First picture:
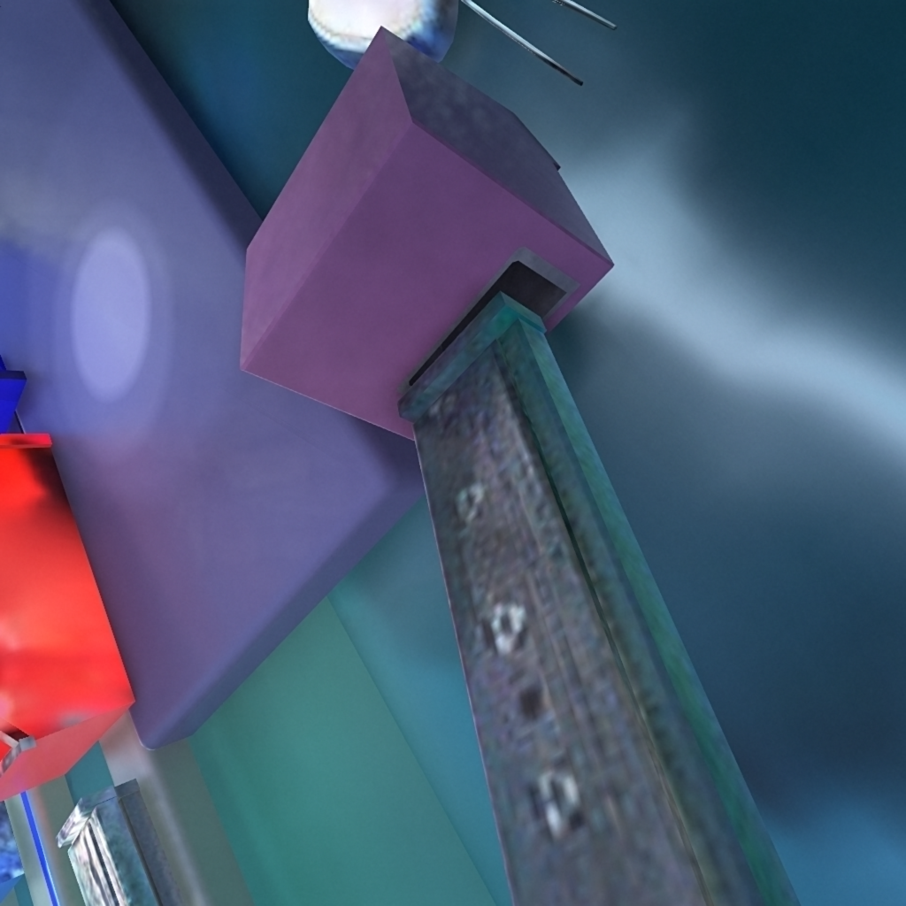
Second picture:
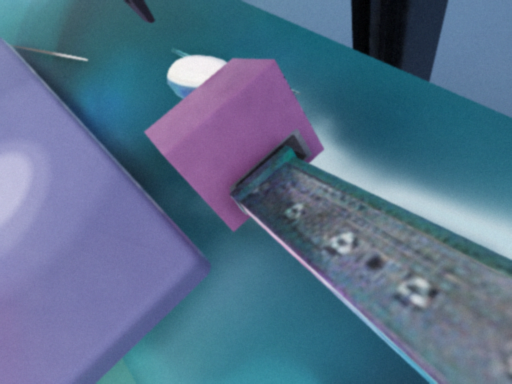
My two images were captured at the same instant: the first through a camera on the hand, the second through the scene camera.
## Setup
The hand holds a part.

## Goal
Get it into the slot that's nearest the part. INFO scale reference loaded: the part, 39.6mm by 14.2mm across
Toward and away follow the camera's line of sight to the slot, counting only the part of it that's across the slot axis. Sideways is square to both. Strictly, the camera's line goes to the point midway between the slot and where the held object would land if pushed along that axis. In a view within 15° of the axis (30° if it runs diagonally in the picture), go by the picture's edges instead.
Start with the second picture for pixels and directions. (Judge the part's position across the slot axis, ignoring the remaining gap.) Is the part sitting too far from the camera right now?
No
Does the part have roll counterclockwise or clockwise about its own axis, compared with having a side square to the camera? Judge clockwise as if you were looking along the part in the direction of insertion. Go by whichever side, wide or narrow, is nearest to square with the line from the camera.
clockwise
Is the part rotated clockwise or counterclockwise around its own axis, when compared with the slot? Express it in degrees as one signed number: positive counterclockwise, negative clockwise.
-2
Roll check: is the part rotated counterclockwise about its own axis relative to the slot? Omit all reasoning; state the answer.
no
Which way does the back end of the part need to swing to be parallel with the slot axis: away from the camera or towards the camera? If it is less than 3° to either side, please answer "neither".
neither
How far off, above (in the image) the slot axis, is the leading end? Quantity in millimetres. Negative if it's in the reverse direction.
-6
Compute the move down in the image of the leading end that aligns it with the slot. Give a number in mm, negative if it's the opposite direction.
-6
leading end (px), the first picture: [465, 360]
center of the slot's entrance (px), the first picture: [483, 339]
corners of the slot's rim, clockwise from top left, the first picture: [515, 258], [567, 292], [457, 407], [406, 383]
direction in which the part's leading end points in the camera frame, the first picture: [-0.19, -0.73, 0.66]
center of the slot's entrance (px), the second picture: [272, 170]
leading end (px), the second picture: [263, 177]
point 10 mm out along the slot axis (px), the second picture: [281, 176]
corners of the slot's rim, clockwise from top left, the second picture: [234, 185], [293, 133], [307, 156], [251, 206]
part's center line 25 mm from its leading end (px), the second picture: [288, 194]
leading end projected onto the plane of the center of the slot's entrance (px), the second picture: [262, 176]
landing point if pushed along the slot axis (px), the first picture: [463, 355]
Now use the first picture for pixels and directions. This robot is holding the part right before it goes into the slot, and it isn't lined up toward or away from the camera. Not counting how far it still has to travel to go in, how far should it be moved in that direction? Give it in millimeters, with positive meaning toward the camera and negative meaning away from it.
+3 mm
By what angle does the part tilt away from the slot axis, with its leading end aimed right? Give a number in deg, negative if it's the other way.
-1
